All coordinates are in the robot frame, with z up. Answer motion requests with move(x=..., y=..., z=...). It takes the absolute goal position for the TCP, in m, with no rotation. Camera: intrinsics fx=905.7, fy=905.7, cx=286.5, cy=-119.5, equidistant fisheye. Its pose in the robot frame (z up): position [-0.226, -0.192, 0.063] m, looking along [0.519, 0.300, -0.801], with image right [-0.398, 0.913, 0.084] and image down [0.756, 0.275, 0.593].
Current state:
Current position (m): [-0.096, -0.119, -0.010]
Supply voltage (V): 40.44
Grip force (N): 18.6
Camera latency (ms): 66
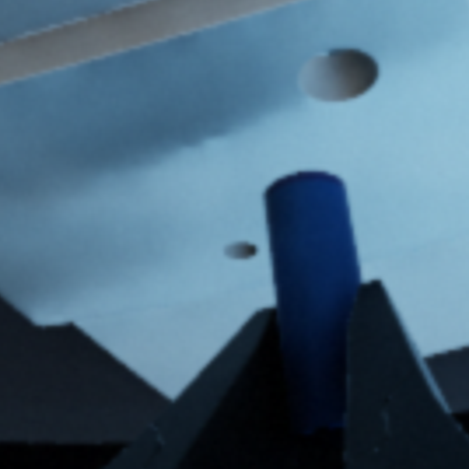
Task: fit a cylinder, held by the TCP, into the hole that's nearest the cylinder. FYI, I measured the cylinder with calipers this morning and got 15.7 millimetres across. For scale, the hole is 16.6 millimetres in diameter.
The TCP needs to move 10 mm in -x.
move(x=-0.106, y=-0.119, z=-0.010)
